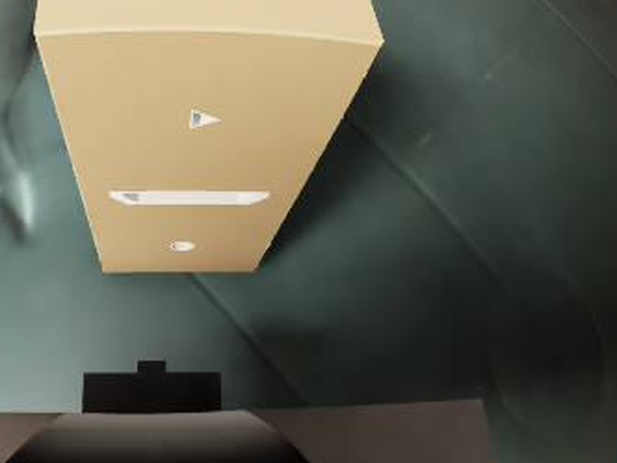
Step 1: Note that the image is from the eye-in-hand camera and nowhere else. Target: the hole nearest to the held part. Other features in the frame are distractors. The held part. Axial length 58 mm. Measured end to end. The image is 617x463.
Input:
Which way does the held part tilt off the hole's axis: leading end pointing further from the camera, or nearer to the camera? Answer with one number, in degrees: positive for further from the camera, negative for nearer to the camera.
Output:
9.8

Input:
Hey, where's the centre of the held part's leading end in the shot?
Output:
[151, 362]

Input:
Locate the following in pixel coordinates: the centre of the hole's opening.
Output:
[189, 197]

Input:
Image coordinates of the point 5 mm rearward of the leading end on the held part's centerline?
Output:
[151, 384]

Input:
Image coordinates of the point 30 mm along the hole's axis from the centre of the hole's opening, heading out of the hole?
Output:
[193, 323]

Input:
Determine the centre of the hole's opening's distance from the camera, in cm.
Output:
12.6 cm

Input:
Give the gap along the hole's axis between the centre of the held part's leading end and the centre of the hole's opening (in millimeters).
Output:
38.3

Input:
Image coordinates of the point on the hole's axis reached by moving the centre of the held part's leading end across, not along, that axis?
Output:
[194, 362]

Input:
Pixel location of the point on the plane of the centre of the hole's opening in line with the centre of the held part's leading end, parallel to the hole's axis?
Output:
[150, 197]

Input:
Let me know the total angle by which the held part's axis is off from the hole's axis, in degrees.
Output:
9.8
